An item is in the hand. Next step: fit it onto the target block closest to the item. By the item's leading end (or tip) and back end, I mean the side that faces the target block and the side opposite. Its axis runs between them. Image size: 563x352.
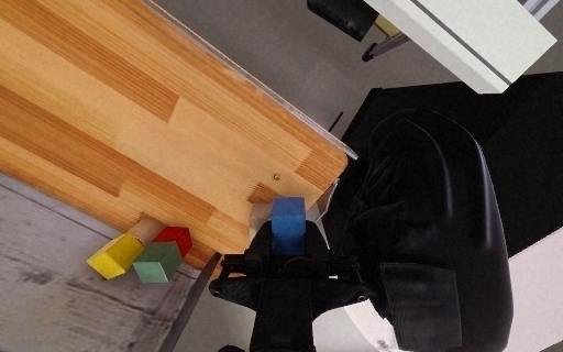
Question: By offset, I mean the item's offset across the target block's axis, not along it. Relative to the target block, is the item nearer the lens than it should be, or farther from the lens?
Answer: Nearer
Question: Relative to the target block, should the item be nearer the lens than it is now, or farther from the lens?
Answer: Farther
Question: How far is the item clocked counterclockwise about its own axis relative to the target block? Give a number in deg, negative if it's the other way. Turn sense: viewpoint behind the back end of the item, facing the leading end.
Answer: 6
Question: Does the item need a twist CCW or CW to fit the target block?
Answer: It needs a 6° twist CW.
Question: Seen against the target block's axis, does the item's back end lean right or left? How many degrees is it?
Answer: Left, 1°
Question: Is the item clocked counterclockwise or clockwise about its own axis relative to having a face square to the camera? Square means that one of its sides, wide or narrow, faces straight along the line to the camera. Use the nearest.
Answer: Counterclockwise
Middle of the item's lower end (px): (290, 223)
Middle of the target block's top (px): (262, 241)
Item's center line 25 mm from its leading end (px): (289, 240)
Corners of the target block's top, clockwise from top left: (248, 216), (277, 219), (275, 264), (249, 261)
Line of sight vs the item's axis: 37°
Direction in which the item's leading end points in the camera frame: [0.07, -0.38, 0.92]
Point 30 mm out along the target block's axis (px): (257, 264)
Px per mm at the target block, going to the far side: 0.7
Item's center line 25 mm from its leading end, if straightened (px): (289, 241)
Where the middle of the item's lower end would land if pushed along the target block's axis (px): (290, 222)
